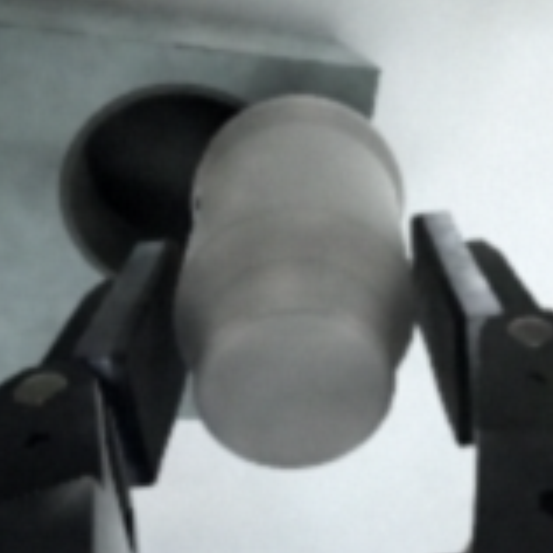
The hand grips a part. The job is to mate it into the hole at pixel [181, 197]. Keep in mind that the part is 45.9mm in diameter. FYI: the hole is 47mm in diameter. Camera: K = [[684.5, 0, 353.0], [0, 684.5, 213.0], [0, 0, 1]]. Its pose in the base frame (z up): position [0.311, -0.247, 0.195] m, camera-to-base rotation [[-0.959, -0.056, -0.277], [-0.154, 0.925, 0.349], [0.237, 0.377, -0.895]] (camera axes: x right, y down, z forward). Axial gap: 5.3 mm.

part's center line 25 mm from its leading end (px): (300, 243)
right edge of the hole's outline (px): (285, 172)
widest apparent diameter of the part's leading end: 205 px
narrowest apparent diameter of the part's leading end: 191 px
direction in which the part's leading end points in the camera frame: [-0.08, -0.39, 0.92]
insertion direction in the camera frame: [-0.24, -0.38, 0.90]
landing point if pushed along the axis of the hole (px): (295, 187)
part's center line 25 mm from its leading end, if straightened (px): (321, 241)
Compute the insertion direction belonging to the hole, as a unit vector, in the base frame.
[0.00, 0.00, -1.00]
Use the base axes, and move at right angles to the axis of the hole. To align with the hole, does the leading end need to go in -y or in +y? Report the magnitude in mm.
4 mm +y
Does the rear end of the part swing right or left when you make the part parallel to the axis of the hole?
right
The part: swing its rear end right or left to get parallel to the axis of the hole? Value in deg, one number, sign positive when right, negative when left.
9
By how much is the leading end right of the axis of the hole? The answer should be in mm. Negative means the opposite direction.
25
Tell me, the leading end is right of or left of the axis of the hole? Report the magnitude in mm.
25 mm right
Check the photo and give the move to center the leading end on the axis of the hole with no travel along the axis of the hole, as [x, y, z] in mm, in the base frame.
[25.2, 4.2, 0.0]
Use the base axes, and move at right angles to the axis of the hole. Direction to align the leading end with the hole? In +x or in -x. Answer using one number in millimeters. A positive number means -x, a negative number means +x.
-25
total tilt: 9°
